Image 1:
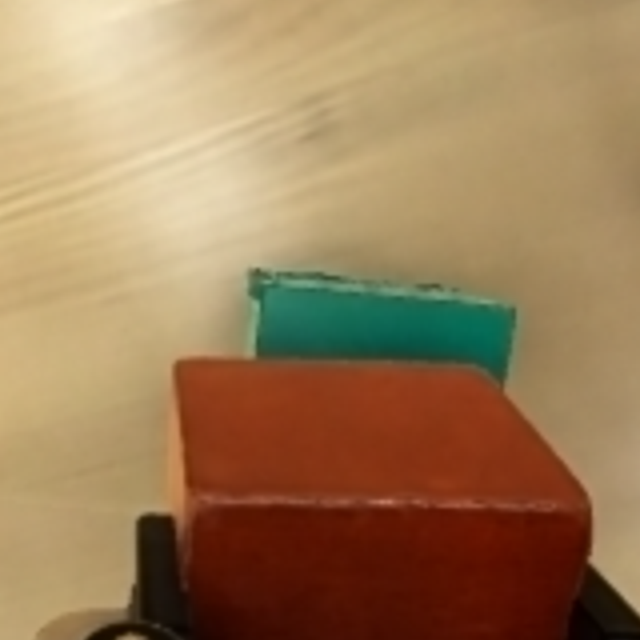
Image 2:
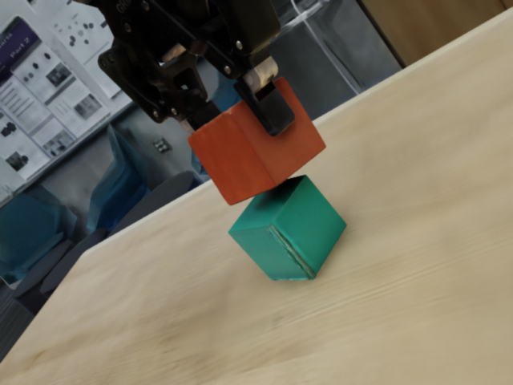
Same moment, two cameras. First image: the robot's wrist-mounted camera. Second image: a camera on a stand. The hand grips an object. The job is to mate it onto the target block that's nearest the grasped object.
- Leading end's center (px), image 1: (311, 493)
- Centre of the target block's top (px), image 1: (368, 419)
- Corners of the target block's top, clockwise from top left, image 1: (254, 280), (520, 306), (479, 554), (226, 526)
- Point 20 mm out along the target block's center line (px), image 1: (387, 439)
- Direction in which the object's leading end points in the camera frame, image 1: [0.00, -0.42, 0.91]
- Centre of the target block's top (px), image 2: (266, 203)
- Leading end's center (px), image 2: (277, 177)
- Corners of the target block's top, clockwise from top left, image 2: (263, 184), (307, 172), (269, 226), (226, 232)
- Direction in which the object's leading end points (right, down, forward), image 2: [0.53, 0.84, 0.12]
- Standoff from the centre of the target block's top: 8 mm
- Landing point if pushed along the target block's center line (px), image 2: (285, 187)
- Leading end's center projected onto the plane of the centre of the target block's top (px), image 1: (307, 483)
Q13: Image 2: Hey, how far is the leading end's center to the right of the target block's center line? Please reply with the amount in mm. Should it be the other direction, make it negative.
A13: 16
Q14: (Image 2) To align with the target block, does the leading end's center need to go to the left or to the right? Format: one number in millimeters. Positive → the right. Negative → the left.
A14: -16
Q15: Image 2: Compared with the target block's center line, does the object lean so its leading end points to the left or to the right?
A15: Left
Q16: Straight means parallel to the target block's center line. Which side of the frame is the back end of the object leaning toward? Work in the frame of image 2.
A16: Right
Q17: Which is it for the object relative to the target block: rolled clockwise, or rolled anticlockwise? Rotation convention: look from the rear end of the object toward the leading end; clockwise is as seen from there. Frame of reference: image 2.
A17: Anticlockwise
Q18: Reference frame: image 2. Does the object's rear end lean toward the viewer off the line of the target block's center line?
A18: No
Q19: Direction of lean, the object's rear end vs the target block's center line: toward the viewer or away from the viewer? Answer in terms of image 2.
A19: Away
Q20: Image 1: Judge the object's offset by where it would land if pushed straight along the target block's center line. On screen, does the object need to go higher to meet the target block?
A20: Yes
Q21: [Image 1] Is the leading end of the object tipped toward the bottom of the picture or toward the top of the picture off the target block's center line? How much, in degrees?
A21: Up, 14 degrees
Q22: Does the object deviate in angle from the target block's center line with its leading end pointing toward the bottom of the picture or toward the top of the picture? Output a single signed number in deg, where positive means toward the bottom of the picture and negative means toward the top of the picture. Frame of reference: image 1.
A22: -14
